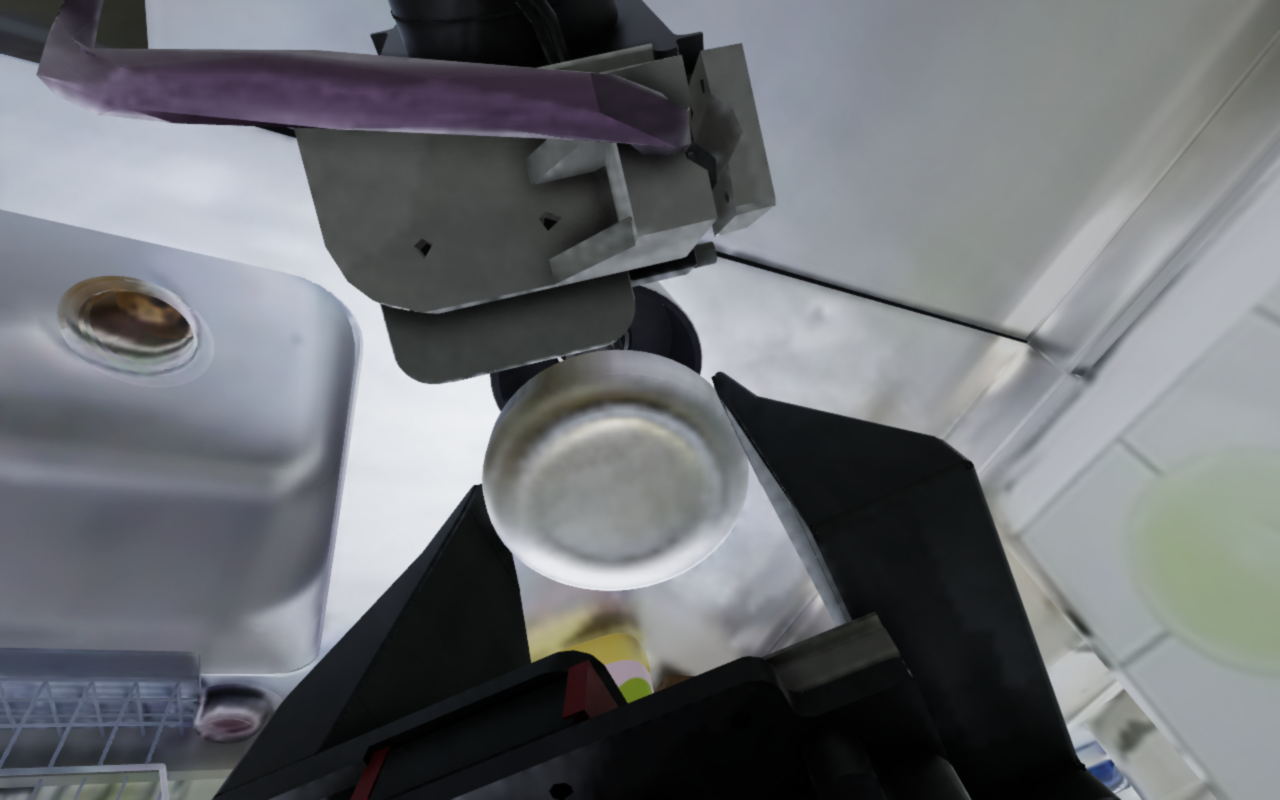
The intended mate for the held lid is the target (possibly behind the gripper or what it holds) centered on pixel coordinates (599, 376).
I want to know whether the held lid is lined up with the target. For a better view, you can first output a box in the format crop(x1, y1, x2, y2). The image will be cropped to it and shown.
crop(390, 250, 850, 710)
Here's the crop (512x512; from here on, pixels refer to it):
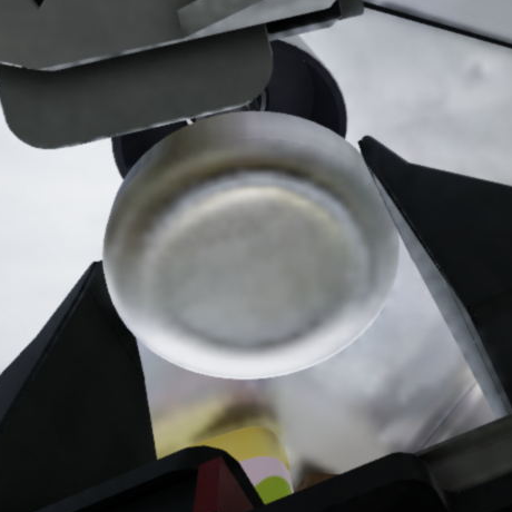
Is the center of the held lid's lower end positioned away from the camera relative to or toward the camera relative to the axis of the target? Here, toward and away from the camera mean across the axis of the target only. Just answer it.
away
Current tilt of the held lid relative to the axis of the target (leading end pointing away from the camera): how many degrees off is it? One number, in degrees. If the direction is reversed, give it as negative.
11
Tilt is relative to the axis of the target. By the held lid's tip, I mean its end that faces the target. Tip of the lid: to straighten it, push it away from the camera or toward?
Toward
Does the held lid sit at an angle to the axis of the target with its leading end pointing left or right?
right
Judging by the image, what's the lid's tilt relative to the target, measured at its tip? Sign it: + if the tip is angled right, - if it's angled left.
4°
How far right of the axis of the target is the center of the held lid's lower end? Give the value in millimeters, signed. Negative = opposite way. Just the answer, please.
-1.3
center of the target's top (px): (233, 141)
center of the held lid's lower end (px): (251, 240)
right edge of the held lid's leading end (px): (389, 212)
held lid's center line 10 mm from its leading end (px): (254, 266)
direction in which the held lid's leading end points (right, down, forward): [-0.09, -0.47, 0.88]
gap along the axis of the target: 32.0 mm
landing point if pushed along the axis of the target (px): (232, 157)
